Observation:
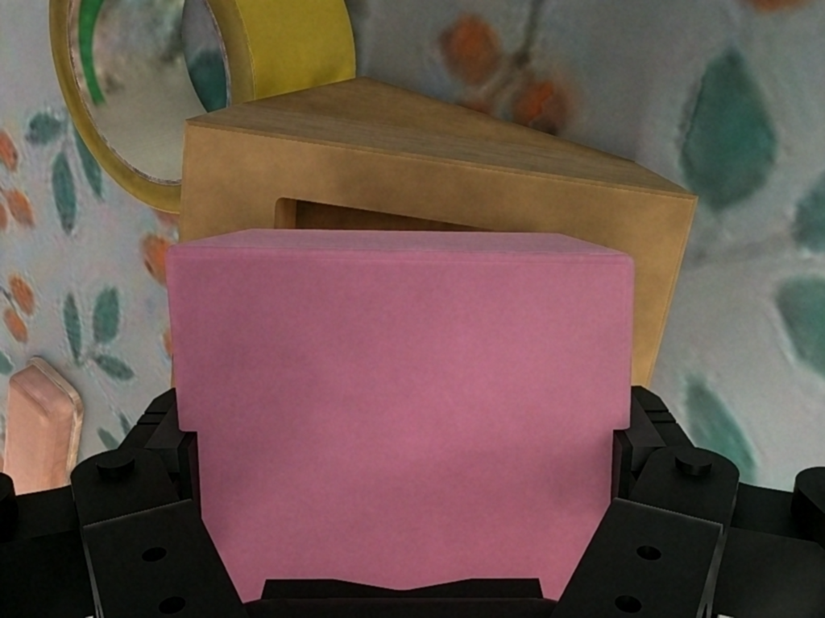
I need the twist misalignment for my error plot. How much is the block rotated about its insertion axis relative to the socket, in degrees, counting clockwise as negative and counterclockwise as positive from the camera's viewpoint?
7.8°
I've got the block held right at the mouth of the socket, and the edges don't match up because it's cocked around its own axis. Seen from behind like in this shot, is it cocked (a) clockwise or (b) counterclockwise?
b
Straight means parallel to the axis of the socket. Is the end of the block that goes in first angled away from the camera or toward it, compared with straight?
away
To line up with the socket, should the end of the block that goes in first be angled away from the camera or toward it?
toward
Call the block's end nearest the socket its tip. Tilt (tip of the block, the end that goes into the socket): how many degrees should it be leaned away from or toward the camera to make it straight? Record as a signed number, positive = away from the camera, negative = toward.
-8.7°
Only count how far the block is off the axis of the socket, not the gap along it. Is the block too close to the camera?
Yes.
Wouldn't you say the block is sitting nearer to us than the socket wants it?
Yes
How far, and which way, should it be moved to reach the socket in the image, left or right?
0.7 mm right
